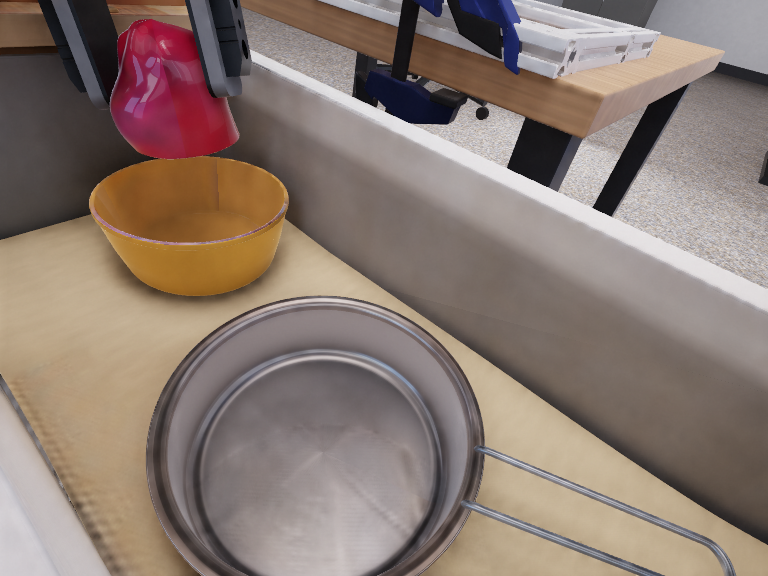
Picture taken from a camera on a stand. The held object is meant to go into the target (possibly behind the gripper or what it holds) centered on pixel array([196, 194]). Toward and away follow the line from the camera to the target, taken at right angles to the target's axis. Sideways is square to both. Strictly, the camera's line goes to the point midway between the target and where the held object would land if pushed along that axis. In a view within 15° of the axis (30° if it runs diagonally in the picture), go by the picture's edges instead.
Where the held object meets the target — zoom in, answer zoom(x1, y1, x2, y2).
zoom(0, 0, 400, 400)
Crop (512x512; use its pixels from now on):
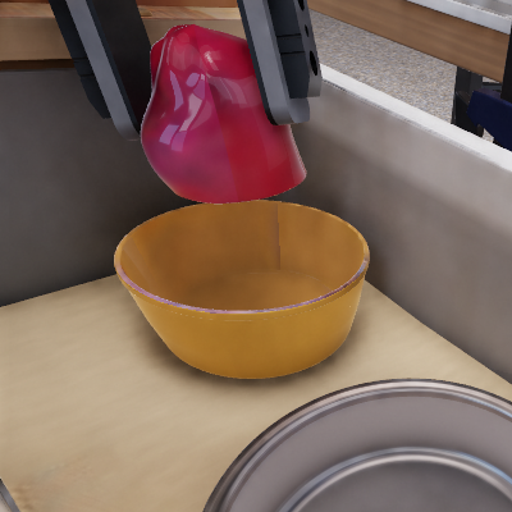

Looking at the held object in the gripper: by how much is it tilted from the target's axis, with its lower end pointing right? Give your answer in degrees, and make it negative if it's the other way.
+5

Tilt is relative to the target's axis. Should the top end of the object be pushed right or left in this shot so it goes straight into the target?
Right.

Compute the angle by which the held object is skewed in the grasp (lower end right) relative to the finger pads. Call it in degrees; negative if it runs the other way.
-8

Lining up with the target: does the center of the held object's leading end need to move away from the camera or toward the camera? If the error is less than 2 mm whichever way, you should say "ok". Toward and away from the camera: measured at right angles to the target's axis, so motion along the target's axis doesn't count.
ok

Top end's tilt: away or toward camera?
away

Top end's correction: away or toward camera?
toward

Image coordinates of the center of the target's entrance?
[250, 249]

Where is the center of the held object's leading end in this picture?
[237, 178]

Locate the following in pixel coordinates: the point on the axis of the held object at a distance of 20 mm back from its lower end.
[221, 112]

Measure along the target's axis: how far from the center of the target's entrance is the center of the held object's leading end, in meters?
0.0260 m

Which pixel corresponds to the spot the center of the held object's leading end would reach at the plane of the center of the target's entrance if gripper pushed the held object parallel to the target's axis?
[248, 250]

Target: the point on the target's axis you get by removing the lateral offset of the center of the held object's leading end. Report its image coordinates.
[241, 177]
